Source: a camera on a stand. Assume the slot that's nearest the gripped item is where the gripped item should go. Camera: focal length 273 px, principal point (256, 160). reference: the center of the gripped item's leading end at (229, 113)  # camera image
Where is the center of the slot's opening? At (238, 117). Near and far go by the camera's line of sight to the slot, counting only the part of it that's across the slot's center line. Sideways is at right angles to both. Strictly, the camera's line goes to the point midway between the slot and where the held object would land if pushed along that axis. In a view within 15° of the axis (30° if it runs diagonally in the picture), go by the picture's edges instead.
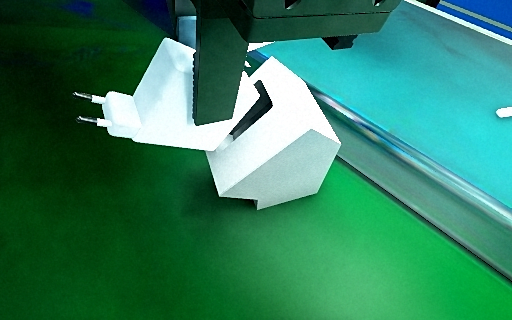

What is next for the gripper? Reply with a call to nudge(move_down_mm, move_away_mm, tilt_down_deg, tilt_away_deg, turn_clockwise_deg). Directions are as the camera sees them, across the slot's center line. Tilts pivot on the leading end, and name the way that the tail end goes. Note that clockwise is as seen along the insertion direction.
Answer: nudge(0.4, -0.6, -6, -1, 5)

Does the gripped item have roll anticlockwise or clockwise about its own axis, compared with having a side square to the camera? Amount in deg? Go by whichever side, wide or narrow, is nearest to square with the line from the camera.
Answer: 36 degrees clockwise
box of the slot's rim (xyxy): [208, 77, 274, 154]
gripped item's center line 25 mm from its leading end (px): (201, 106)
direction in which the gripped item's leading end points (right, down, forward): [0.67, 0.07, 0.74]
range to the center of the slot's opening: 20.8 cm
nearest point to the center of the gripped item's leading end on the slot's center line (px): (230, 114)
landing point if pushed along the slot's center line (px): (237, 116)
